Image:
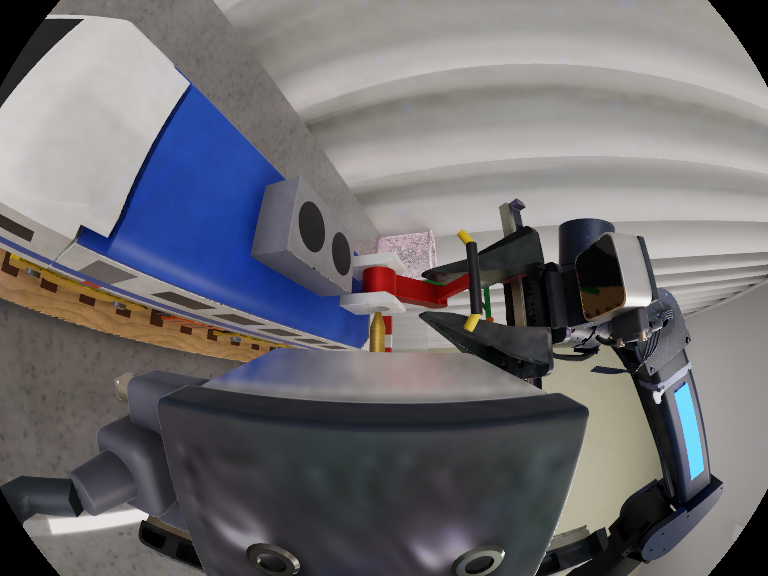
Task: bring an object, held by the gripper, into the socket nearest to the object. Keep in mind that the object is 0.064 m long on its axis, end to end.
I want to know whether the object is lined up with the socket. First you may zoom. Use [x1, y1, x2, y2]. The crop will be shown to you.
[330, 280, 430, 380]
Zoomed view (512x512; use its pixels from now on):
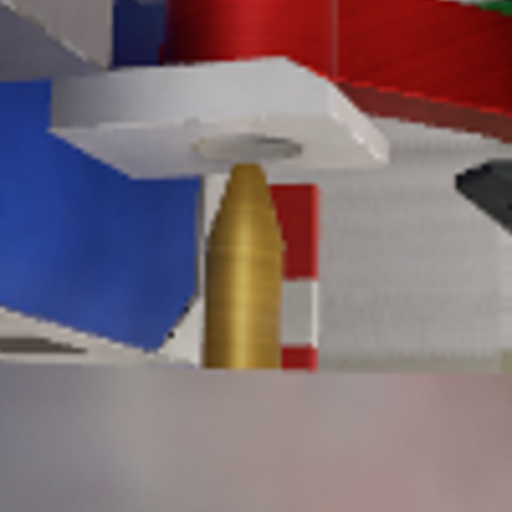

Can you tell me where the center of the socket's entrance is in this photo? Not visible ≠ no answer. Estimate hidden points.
(248, 147)

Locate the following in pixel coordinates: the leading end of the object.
(247, 166)

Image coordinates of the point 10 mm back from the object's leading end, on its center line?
(244, 262)

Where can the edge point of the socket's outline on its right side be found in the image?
(298, 149)

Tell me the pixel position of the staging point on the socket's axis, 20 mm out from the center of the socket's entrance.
(239, 343)

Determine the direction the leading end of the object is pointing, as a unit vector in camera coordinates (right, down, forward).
[0.03, -0.96, 0.27]

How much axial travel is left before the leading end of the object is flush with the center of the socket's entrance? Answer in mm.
1.2 mm

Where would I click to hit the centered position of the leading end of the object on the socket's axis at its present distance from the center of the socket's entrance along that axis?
(248, 158)

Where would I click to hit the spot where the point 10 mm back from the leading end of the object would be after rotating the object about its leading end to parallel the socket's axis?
(243, 262)

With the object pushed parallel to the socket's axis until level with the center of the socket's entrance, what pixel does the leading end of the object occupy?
(247, 155)
